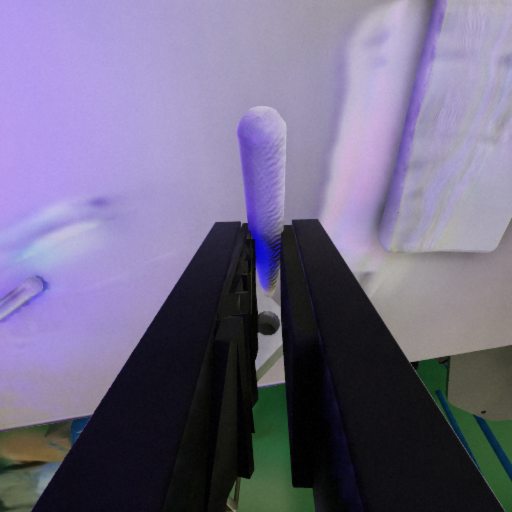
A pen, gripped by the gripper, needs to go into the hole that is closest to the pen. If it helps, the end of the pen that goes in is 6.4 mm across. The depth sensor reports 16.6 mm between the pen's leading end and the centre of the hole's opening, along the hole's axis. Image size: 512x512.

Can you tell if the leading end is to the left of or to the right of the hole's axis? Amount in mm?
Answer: Left, 1.2 mm
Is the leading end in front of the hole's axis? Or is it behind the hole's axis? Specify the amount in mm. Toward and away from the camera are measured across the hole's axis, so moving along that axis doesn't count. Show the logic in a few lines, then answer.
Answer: Leading end at [268, 293], hole at [267, 322]
Gap along the axis ≈ 16.6 mm
Pushed straight in, it lands at [266, 310]
Its miss has a component of 12.5 px away from the viewer
Scale that way ≈ 2.65 px/mm
Offset = 12.5 / 2.65 = 4.7 mm
Final answer: Behind, 4.7 mm
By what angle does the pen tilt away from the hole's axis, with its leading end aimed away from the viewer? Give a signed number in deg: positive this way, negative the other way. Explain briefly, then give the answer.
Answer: If it were straight, the pen would be seen about 22° from end-on
It's seen about 26° from end-on
Its rear end leans 26 - 22 = 4° away from the viewer, so its leading end points toward the viewer
Final answer: -4
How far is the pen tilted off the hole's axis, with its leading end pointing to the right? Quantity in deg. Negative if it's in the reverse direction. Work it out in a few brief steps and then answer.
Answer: Leading end at [268, 293]
50 mm back along its center line: [264, 178]
If it were straight, that would be at [284, 195]
The difference has a component of 22.9 px to the left
At about 5.29 px/mm, that's 22.9 / 5.29 = 4.3 mm
Its rear end leans asin(4.3 / 50) = 5° that way, so its leading end points to the right
Final answer: +5
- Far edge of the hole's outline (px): [269, 310]
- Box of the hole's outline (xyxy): [255, 310, 279, 335]
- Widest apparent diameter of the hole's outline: 25 px
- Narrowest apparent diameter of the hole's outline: 24 px
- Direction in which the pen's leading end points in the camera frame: [0.05, 0.54, 0.84]
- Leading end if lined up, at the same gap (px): [270, 307]
